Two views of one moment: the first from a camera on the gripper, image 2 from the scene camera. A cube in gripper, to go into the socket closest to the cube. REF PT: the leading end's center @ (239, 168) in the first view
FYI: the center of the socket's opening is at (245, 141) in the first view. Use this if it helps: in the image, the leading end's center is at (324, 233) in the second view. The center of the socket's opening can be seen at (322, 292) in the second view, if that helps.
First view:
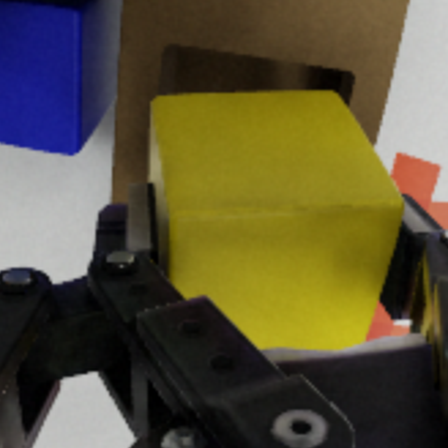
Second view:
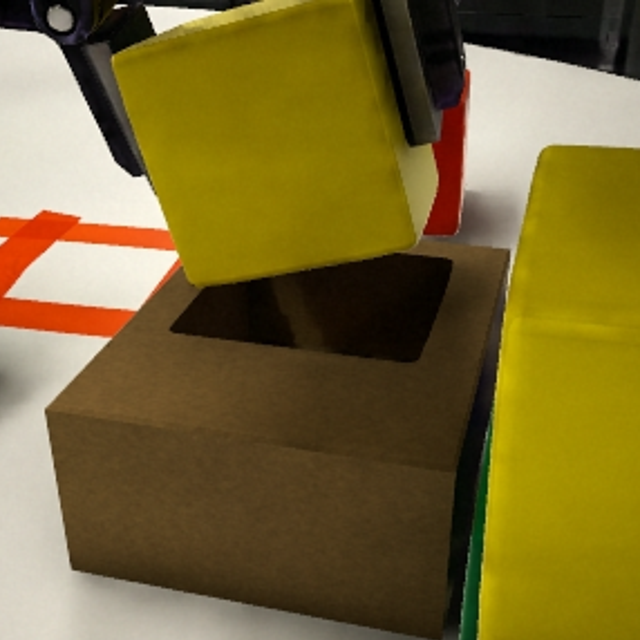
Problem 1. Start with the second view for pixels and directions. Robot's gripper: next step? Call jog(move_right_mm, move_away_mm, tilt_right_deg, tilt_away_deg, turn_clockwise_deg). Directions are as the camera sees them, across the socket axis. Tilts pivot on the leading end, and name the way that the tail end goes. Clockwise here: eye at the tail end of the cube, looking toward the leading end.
jog(-0.4, -0.7, 14, -6, 4)

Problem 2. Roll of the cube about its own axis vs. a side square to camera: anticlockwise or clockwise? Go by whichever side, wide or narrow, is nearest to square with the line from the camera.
Clockwise
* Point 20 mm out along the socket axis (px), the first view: (238, 177)
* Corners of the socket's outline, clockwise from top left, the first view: (162, 41), (356, 72), (318, 231), (147, 200)
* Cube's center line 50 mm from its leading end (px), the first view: (273, 299)
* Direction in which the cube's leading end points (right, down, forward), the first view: [-0.01, -0.47, 0.88]
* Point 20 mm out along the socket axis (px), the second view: (322, 211)
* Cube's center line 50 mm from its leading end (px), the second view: (263, 6)
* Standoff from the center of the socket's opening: 14.4 mm
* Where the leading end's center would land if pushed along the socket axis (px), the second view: (324, 291)
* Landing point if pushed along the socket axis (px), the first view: (244, 143)

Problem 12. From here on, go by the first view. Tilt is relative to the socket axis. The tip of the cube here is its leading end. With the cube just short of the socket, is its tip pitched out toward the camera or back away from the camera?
Out toward the camera

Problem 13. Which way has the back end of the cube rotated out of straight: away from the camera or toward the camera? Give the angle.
Away from the camera, 1.9°
